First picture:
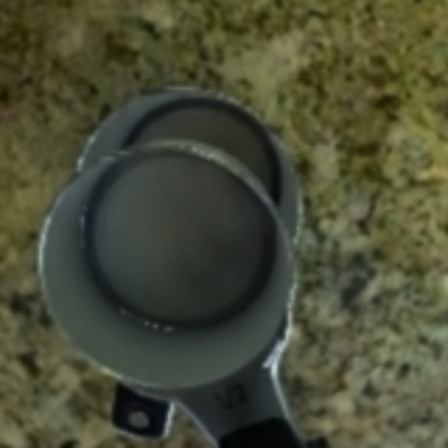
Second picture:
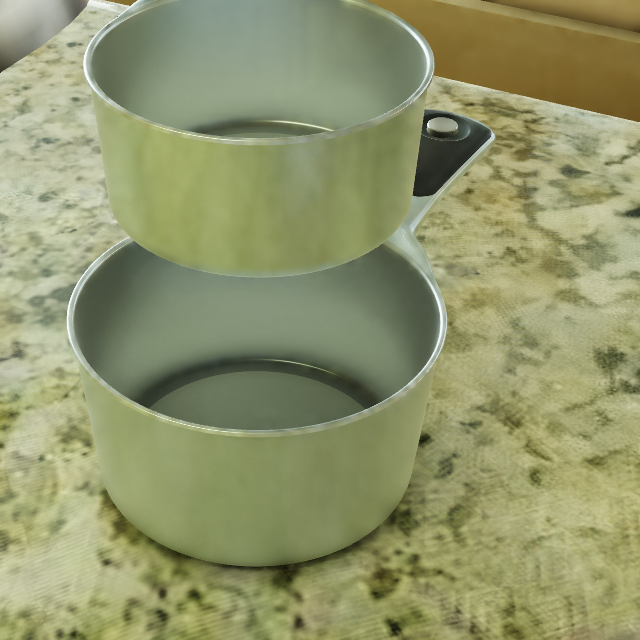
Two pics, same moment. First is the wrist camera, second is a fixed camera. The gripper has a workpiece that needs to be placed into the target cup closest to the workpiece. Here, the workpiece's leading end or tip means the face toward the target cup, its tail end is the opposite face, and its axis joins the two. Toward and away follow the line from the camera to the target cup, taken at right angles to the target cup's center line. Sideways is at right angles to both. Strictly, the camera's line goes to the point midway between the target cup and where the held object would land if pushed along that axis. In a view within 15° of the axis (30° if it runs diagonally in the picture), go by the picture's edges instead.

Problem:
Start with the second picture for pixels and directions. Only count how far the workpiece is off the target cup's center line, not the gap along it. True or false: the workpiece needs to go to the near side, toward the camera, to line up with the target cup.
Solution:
True

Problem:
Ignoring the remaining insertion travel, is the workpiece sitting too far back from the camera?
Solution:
Yes.
